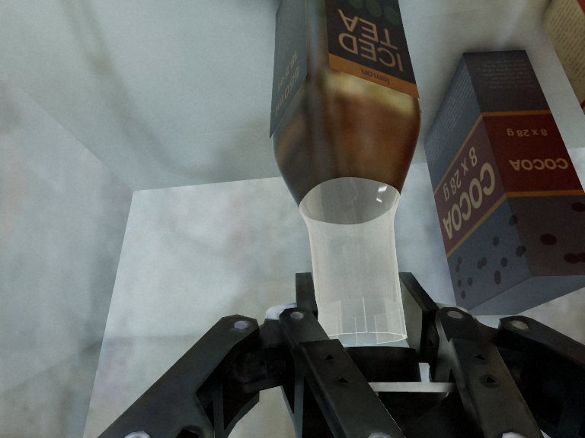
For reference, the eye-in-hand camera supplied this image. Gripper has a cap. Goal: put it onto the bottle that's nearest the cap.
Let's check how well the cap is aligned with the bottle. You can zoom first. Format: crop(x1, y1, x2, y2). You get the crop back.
crop(280, 278, 440, 438)
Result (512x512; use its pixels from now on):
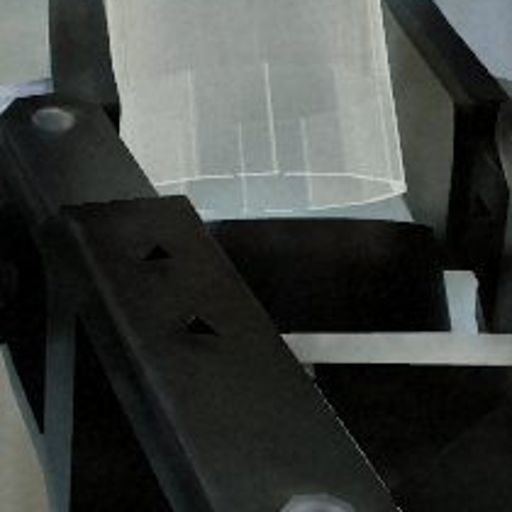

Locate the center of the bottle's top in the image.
(259, 195)

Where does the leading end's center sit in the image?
(263, 235)

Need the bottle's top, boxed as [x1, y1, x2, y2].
[115, 174, 406, 212]

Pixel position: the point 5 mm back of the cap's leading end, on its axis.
(267, 279)

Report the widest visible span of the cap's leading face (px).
336 px

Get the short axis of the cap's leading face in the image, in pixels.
32 px

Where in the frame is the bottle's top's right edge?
(407, 190)

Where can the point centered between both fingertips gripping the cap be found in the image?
(226, 44)

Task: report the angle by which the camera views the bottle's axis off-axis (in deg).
83°

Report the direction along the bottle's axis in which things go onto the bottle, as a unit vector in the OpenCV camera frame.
[-0.01, -0.90, 0.43]

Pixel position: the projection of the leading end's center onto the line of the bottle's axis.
(262, 234)

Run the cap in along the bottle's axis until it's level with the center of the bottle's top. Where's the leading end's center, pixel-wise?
(260, 197)

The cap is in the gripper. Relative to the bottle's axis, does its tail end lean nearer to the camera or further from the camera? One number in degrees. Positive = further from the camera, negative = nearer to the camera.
0

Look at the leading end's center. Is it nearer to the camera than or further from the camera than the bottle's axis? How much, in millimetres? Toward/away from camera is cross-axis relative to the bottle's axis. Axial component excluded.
Hard to tell from this view: somewhere between 4.0 mm nearer and 6.0 mm further. A closer look or another angle would help.

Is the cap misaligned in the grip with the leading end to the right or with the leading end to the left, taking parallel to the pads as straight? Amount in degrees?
0°
